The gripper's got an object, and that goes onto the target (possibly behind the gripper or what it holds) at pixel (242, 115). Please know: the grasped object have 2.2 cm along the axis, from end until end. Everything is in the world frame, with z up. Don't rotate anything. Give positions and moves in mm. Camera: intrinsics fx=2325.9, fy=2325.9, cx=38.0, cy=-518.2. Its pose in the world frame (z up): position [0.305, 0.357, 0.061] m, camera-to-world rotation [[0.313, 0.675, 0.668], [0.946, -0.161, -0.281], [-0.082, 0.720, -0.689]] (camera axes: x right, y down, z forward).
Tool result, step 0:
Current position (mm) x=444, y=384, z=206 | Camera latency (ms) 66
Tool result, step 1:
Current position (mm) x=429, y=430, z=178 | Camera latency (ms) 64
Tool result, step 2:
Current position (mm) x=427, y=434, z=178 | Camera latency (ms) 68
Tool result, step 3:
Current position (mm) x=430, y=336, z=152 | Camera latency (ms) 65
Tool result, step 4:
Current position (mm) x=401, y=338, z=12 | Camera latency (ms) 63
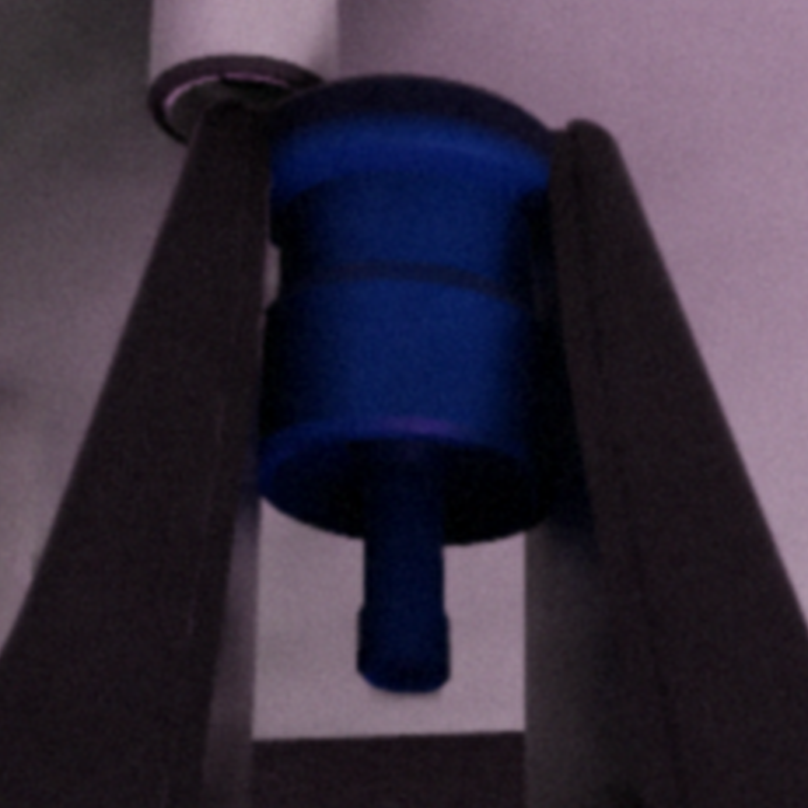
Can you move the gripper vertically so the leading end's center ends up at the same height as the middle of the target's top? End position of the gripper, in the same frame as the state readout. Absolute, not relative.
x=401, y=338, z=11

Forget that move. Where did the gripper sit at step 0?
x=444, y=384, z=206

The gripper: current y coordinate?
338 mm
